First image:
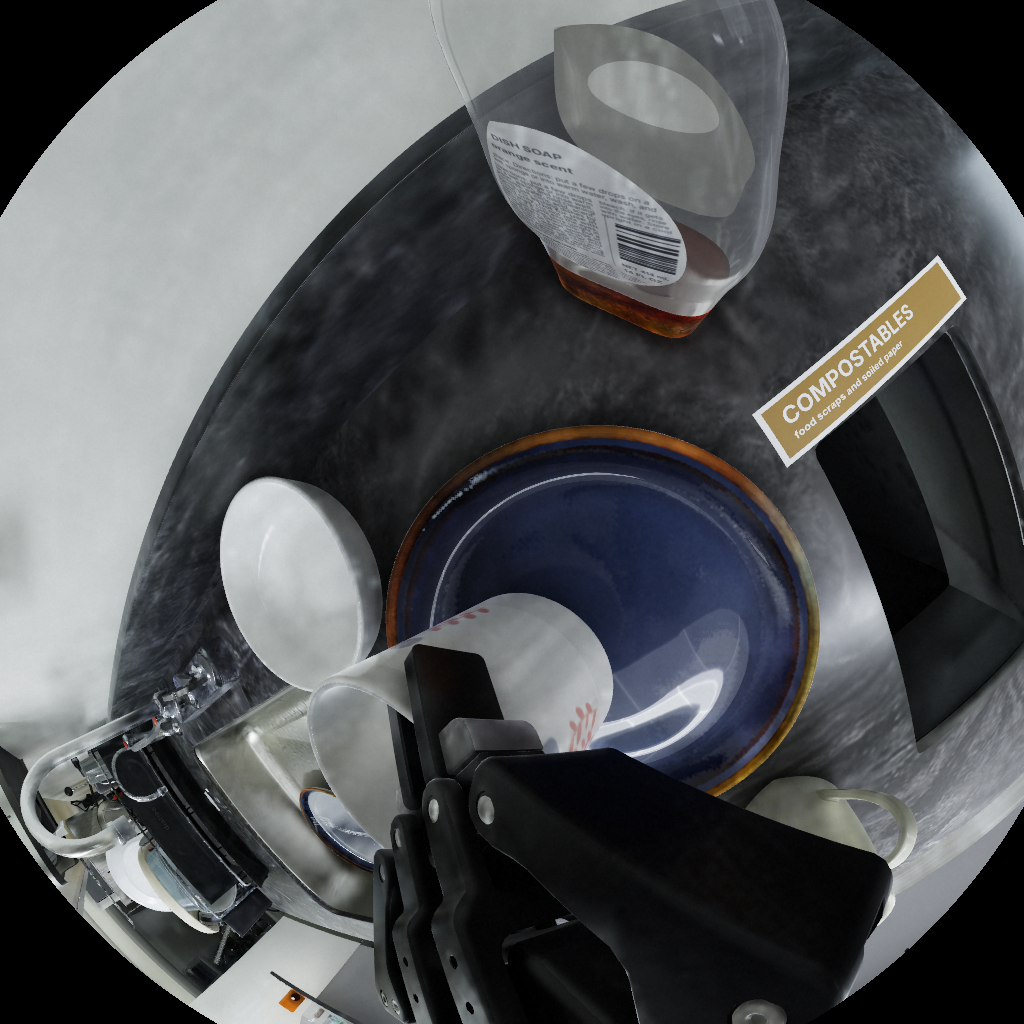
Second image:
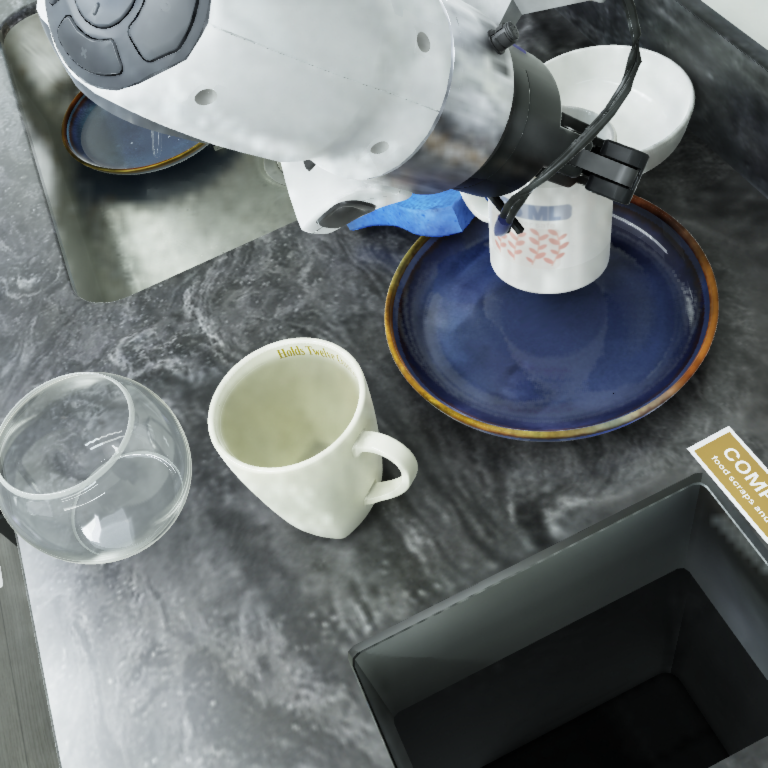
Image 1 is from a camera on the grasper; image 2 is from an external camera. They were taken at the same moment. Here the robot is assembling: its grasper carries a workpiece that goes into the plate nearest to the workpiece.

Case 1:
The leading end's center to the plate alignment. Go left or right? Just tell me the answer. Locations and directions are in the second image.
left

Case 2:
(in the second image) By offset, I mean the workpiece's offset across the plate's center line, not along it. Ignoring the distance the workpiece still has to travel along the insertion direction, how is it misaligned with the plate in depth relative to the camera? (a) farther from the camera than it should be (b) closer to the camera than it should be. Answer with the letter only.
a

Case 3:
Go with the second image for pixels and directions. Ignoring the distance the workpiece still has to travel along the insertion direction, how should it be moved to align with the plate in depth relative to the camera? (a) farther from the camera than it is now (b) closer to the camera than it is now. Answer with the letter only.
b

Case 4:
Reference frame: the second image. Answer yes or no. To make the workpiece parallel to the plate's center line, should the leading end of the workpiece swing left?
no

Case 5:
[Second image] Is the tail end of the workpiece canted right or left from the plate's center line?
right

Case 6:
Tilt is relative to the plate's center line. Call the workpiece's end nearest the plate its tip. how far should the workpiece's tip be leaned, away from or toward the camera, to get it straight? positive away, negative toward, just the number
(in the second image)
+10°

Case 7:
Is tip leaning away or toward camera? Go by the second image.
toward
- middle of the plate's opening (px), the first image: (590, 668)
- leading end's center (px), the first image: (530, 673)
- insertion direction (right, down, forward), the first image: [0.31, -0.13, 0.94]
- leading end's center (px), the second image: (549, 257)
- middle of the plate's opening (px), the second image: (545, 298)
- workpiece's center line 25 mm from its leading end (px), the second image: (549, 228)
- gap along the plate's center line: 12.2 mm
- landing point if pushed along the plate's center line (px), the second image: (549, 269)
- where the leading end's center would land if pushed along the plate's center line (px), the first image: (536, 662)
